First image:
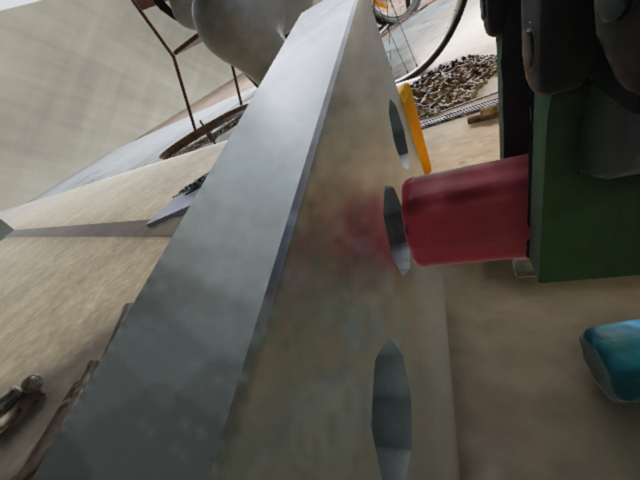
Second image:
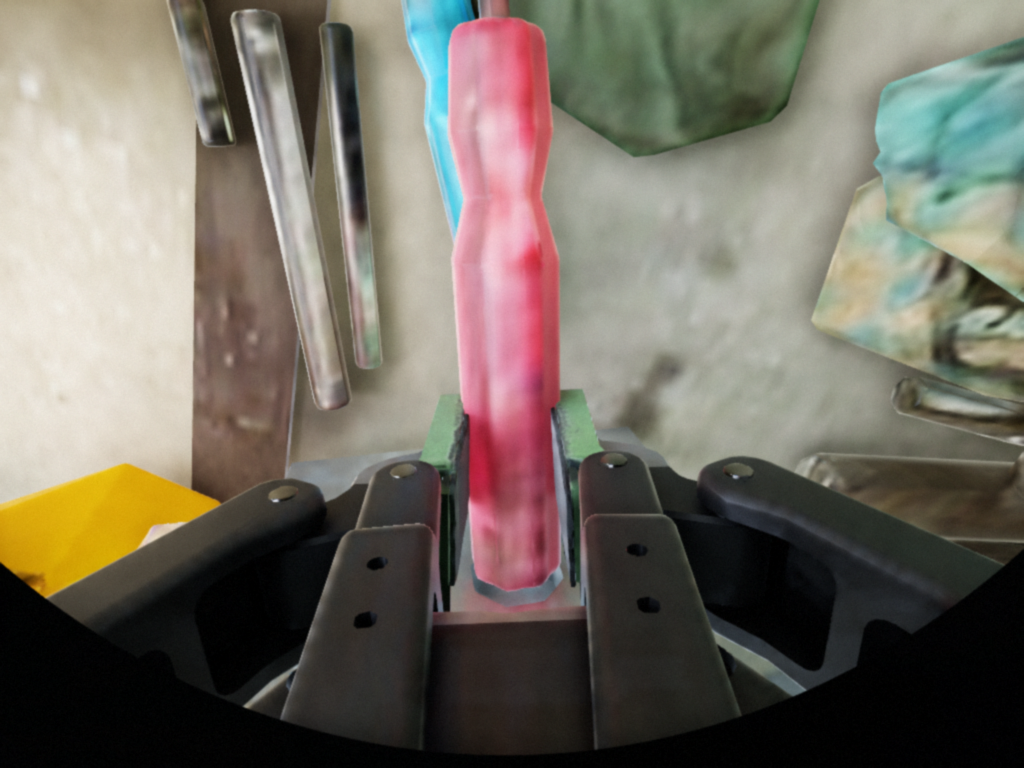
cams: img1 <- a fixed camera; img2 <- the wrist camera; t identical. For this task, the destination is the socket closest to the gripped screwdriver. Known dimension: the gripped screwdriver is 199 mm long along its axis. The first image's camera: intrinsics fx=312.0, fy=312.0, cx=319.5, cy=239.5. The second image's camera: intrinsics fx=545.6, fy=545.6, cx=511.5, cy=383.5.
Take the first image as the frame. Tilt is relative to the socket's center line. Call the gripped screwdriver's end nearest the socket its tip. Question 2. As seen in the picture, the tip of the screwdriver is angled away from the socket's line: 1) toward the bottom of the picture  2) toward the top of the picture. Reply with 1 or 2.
2

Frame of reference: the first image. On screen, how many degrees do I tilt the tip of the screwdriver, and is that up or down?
2°, down

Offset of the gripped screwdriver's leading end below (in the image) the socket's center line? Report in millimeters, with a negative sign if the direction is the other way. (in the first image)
-1.2

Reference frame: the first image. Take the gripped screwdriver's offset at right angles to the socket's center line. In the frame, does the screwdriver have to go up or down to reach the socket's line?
It has to go down in the frame.

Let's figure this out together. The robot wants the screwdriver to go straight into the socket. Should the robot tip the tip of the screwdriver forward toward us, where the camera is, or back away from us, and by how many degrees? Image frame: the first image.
Back away from us, 3 degrees.

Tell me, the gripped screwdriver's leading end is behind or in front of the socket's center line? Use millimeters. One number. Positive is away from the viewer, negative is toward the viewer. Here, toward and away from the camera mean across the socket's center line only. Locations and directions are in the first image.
-1.0

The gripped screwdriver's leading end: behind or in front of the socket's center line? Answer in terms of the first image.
In front
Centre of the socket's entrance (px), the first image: [397, 229]
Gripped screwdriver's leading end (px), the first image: [408, 223]
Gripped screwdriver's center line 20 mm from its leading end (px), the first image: [493, 210]
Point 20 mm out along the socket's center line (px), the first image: [479, 214]
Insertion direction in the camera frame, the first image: [-0.88, 0.16, 0.45]
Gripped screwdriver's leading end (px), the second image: [516, 566]
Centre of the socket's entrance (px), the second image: [516, 571]
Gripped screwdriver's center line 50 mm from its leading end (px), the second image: [507, 389]
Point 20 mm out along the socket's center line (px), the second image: [515, 510]
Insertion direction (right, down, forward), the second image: [0.02, 0.92, 0.39]
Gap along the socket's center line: 3.1 mm
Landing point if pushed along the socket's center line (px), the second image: [516, 575]
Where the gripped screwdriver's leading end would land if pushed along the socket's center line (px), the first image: [396, 225]
